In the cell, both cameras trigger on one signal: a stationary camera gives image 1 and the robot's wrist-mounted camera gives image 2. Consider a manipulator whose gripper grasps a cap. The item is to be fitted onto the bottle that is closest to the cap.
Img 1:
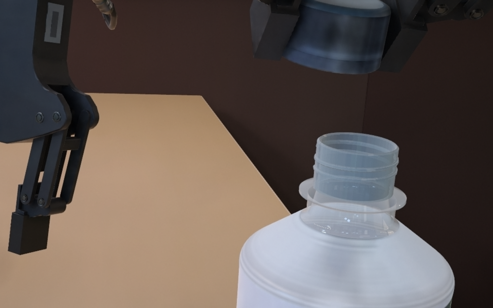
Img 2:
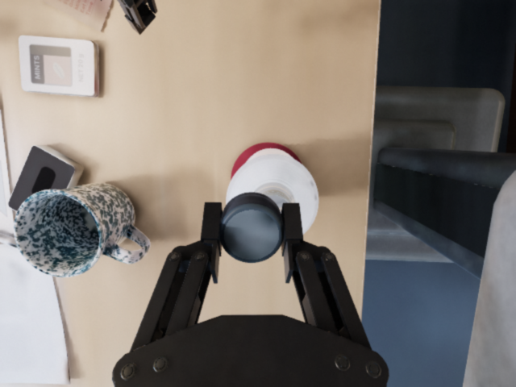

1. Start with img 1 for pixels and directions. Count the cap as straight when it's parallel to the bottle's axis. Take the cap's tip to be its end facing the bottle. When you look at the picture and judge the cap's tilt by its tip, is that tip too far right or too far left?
The tip is too far left.
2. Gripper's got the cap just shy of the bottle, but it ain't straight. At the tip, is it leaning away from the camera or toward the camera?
Away
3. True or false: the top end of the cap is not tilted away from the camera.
True
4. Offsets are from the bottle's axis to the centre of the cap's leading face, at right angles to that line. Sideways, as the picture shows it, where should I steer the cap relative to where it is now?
Further right
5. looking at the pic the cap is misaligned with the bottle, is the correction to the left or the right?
to the right
